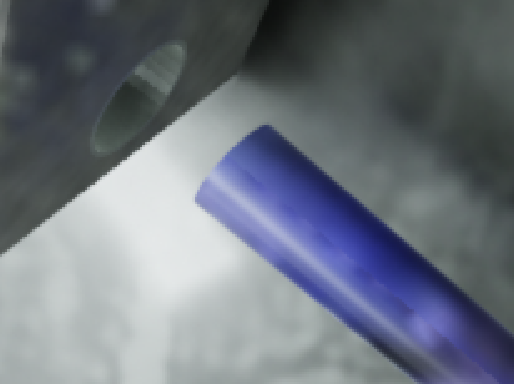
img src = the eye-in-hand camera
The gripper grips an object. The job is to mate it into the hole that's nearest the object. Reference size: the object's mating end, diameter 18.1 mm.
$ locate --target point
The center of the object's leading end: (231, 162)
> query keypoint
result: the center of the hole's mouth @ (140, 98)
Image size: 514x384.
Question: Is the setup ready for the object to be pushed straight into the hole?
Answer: No. Swing the object's tail end 4 degrees up in the image and 4 degrees away from the camera, pivoting on its leading end. Then slide it straight in.
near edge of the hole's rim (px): (121, 85)
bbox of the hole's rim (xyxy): [94, 44, 183, 152]
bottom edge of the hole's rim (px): (98, 151)
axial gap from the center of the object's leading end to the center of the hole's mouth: 16.3 mm
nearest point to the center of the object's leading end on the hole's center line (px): (231, 163)
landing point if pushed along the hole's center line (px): (140, 98)
